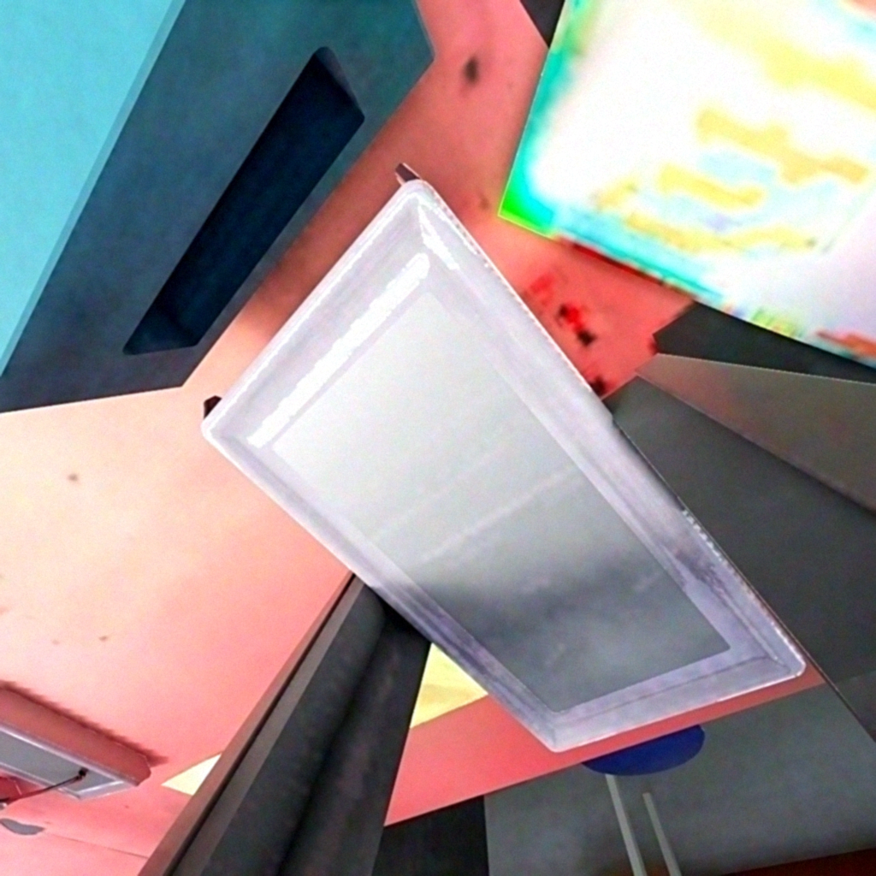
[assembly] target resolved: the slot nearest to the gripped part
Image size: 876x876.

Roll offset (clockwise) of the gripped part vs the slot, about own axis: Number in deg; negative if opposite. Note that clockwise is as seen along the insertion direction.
-1
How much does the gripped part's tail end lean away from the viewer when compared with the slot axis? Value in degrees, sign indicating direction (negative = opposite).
9
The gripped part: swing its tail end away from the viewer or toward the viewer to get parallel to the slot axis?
Toward
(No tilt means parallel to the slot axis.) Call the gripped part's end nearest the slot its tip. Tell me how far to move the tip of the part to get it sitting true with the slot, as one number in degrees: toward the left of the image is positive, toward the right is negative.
-4°
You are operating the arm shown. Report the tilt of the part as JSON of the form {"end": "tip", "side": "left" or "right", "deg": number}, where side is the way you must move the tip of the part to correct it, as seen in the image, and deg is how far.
{"end": "tip", "side": "right", "deg": 4}
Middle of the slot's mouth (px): (239, 238)
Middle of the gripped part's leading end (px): (288, 301)
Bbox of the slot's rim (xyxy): [122, 53, 364, 353]
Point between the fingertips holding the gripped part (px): (508, 511)
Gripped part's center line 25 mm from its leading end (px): (389, 408)
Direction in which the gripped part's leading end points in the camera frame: [-0.67, -0.72, -0.20]
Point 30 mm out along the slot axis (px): (352, 375)
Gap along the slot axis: 13.5 mm
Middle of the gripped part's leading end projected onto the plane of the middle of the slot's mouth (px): (237, 239)
